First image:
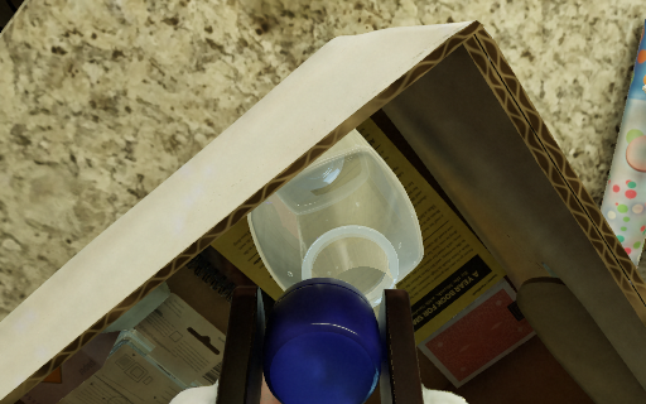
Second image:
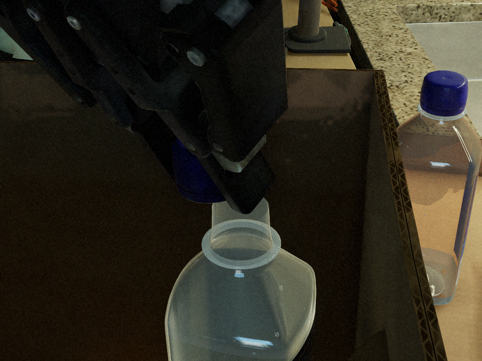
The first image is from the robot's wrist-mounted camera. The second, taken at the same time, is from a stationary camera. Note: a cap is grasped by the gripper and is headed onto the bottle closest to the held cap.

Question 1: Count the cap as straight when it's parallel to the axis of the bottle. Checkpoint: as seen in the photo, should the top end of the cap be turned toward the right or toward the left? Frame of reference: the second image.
right
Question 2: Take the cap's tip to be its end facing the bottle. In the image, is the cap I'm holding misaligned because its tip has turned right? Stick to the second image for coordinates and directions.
Yes
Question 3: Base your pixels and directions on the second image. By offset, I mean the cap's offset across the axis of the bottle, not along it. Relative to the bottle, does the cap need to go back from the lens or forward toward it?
Forward toward the lens, 7.1 mm.
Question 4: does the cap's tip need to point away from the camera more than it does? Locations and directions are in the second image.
yes
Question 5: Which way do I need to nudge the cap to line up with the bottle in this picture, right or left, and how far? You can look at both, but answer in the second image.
Right, 10.0 mm
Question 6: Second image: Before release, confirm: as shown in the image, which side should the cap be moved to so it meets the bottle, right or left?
Right
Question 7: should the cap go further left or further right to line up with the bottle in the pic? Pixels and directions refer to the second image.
further right
